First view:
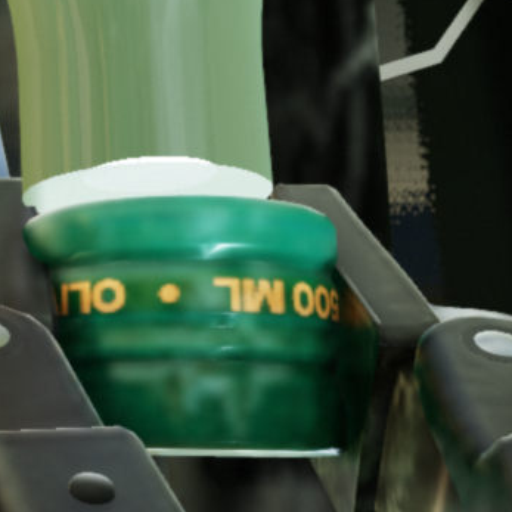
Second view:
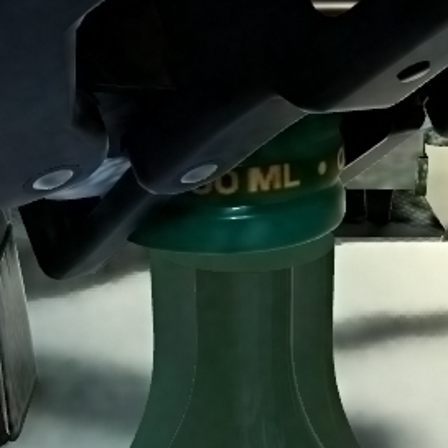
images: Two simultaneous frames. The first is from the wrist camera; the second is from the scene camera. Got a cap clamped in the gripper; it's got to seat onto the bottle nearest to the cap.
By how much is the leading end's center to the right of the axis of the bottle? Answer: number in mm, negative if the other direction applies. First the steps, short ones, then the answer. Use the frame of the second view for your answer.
Leading end at (228, 224), bottle at (242, 239)
Gap along the axis ≈ 2.8 mm
Pushed straight on, it lands at (228, 244)
Its miss has a component of 13.7 px to the left
Scale that way ≈ 7.41 px/mm
Offset = 13.7 / 7.41 = 1.8 mm
Answer: -1.8

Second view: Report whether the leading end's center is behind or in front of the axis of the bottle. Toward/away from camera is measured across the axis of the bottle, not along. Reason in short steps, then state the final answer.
The second view: leading end at (228, 224), bottle at (242, 239)
The first view: leading end at (174, 220), bottle at (145, 195)
Let g be the gap along the axis, d the offset away from the second view's camera, and s the offset to the right in the second view
s ≈ -1.9 mm
In the second view it looks 2.0 mm out along the axis: 0.94 g + 0.33 d = 2.0
In the first view it looks 2.7 mm across the axis (right is positive): -0.74 d - 0.68 s = 2.7
Solving: g = 2.8 mm, d = -1.9 mm
Answer: In front

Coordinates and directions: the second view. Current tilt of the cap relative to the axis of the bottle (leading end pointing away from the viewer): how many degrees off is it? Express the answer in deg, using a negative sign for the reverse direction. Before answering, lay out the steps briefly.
If it were straight, the cap would be seen about 71° from end-on
It's seen about 75° from end-on
Its rear end leans 75 - 71 = 4° away from the viewer, so its leading end points toward the viewer
Answer: -4

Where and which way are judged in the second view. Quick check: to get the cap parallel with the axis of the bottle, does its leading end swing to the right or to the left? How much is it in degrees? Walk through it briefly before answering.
Leading end at (228, 224)
10 mm back along its center line: (224, 149)
If it were straight, that would be at (227, 150)
The difference has a component of 2.4 px to the left
At about 7.72 px/mm, that's 2.4 / 7.72 = 0.3 mm
Its rear end leans asin(0.3 / 10) = 2° that way, so its leading end points to the right
Answer: Left, 2 degrees
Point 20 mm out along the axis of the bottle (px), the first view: (157, 391)
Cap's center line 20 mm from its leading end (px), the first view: (181, 420)
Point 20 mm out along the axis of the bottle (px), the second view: (240, 90)
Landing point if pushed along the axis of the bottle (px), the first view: (173, 194)
